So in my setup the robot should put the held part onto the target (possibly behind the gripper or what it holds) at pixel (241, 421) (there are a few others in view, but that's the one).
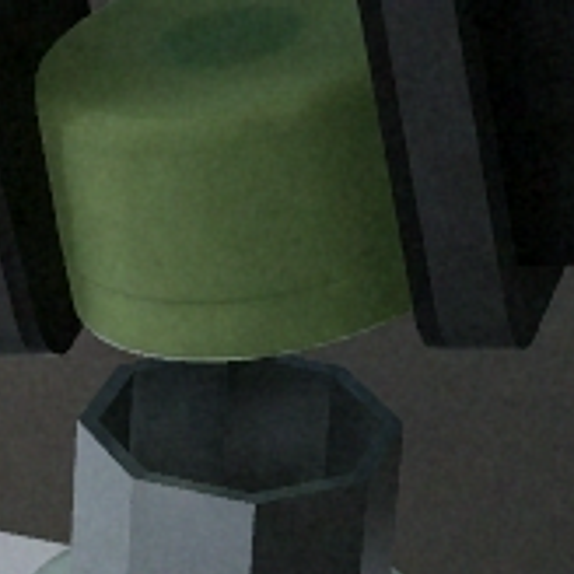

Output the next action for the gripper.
Swing the held part's back end 13 deg right, pivoting on its leading end. Move the held part 1.5 mm left and 0.6 mm farther from the camera. Then push it straight on.
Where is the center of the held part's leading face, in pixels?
(272, 264)
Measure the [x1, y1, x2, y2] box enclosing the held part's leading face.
[74, 172, 472, 361]
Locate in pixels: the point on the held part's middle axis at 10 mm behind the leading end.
(248, 139)
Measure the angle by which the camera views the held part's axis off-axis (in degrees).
64
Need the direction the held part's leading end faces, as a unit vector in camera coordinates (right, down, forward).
[0.20, 0.86, 0.47]
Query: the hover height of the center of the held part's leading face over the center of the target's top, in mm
13.4
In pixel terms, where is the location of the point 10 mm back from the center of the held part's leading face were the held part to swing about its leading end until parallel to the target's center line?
(280, 138)
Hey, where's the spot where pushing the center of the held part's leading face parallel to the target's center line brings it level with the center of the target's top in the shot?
(261, 427)
